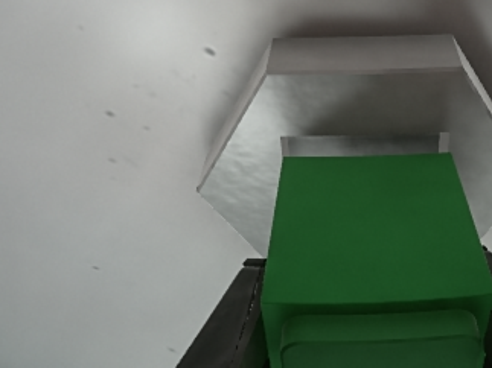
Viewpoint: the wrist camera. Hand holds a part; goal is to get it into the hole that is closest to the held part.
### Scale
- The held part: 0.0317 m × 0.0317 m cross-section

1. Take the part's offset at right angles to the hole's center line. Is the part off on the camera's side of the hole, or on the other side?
the camera's side
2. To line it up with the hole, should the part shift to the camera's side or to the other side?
the other side
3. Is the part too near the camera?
Yes
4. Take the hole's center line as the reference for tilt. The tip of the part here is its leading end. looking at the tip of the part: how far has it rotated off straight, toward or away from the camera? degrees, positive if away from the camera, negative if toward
+7°
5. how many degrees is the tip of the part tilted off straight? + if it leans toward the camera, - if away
-7°
